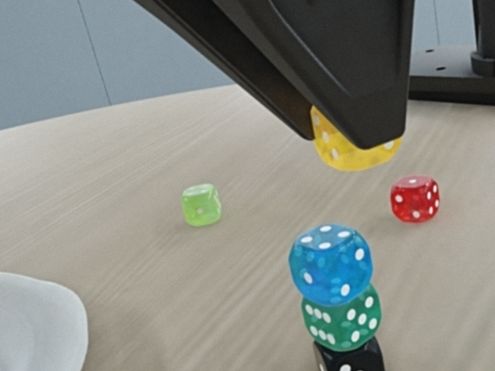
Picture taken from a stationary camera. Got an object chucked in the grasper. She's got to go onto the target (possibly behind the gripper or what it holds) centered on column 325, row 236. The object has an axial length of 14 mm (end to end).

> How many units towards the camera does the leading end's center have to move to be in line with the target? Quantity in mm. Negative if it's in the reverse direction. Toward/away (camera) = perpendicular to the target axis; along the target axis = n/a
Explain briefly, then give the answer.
Leading end at x=360, y=159, target at x=325, y=236
Gap along the axis ≈ 17.9 mm
Pushed straight on, it lands at x=373, y=235
Its miss has a component of 7.5 px towards the camera
Scale that way ≈ 2.0 px/mm
Offset = 7.5 / 2.0 = 3.8 mm
Answer: -3.8
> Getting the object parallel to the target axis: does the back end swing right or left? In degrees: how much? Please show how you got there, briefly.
Leading end at x=360, y=159
10 mm back along its center line: x=353, y=113
If it were straight, that would be at x=352, y=113
The difference has a component of 0.8 px right
At about 4.99 px/mm, that's 0.8 / 4.99 = 0.2 mm
Its back end leans asin(0.2 / 10) = 1° that way, so its leading end points left
Answer: left, 1°
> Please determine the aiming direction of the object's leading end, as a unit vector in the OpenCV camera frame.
[0.18, 0.91, 0.36]
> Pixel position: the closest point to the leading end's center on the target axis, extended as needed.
x=310, y=162
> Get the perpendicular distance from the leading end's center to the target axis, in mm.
11.1 mm
